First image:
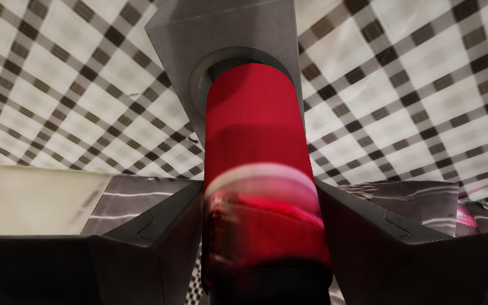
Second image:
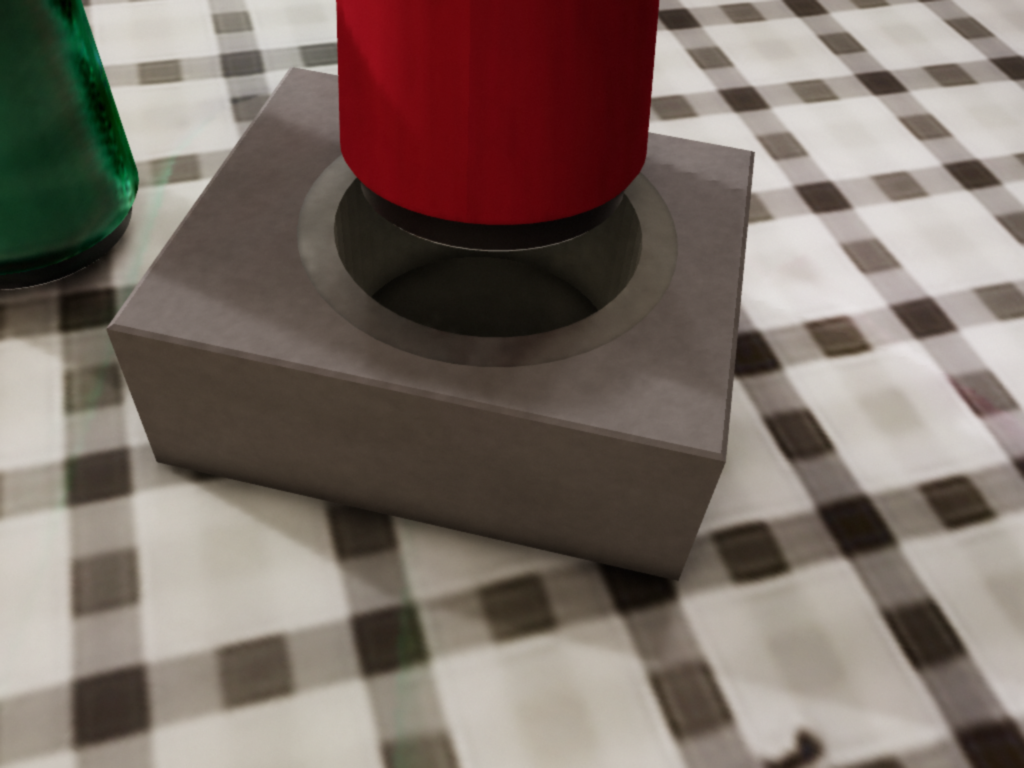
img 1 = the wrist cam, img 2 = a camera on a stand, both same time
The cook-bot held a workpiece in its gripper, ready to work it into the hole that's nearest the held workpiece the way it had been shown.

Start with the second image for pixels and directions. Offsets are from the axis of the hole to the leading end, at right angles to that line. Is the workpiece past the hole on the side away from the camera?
Yes
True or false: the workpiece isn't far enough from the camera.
False
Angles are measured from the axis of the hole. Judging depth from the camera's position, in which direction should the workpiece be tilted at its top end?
Toward the camera's position
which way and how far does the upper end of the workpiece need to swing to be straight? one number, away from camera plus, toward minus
-8°
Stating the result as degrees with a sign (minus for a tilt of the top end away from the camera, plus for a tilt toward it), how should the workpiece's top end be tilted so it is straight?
+8°
